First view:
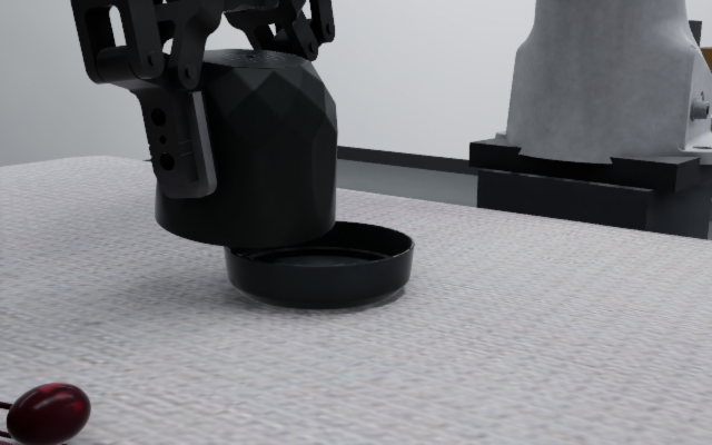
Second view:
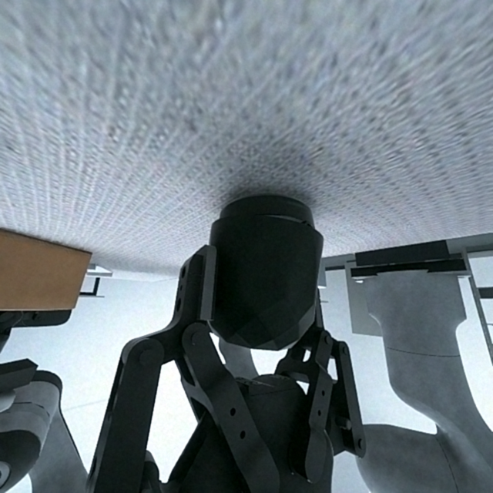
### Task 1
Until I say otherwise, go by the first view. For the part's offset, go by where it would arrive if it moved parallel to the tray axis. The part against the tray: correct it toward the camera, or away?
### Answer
away

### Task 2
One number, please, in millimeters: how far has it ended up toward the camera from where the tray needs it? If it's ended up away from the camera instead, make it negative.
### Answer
+4.0 mm

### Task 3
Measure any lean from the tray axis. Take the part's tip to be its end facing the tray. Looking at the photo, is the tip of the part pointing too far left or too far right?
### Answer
It's pointing too far left.

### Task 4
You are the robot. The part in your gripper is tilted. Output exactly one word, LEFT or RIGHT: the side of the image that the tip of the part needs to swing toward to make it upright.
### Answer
RIGHT

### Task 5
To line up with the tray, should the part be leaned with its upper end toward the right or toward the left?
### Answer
Its upper end should be leaned toward the left.

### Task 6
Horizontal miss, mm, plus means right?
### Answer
-30.5 mm

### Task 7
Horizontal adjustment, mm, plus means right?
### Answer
30.5 mm

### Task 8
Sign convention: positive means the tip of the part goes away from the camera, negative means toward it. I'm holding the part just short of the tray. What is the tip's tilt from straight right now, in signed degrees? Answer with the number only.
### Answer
7

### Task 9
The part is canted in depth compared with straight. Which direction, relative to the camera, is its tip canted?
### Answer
Away from the camera

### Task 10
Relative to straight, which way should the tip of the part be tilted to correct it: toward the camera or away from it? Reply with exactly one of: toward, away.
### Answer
toward
